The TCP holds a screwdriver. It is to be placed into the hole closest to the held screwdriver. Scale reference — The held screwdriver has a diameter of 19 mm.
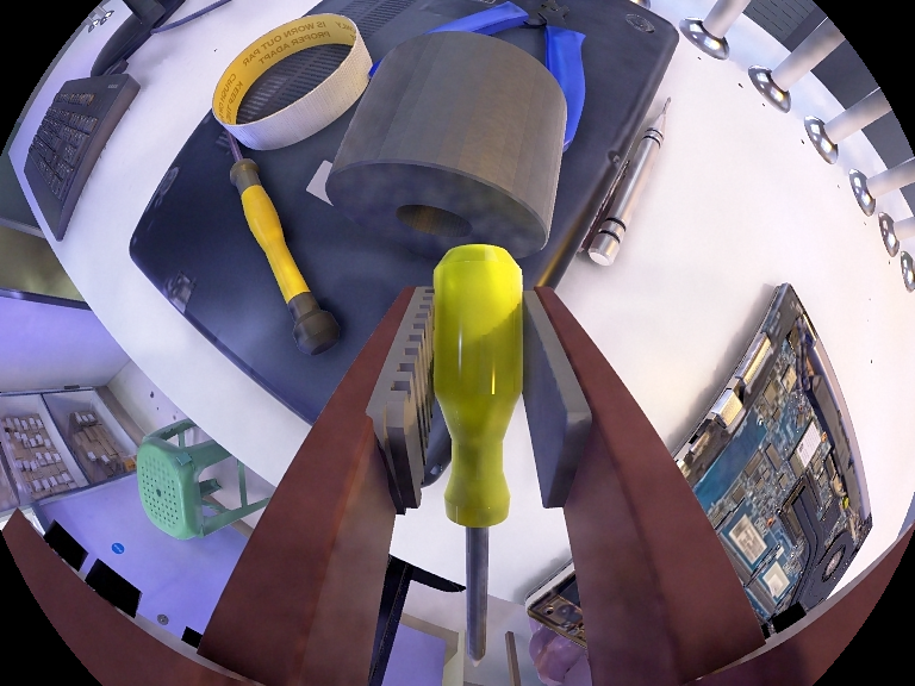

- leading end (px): (477, 253)
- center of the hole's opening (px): (433, 222)
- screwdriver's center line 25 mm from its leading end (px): (478, 369)
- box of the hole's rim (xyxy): [394, 204, 473, 237]
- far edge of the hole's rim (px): (433, 234)
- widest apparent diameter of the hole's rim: 80 px
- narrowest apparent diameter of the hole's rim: 27 px
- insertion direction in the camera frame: [0.23, -0.97, 0.02]
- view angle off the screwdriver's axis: 73°
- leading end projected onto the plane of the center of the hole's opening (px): (486, 213)
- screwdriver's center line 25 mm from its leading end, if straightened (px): (450, 366)

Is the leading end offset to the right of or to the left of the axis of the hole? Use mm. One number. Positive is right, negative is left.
11.7

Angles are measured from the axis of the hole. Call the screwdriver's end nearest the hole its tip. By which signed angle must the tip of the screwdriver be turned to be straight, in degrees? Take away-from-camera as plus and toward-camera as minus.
-2°

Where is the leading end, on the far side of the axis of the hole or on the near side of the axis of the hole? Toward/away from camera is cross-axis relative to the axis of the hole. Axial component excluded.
near side

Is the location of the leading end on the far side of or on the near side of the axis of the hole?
near side

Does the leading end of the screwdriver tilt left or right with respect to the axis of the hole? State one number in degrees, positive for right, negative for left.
-13
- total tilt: 13°
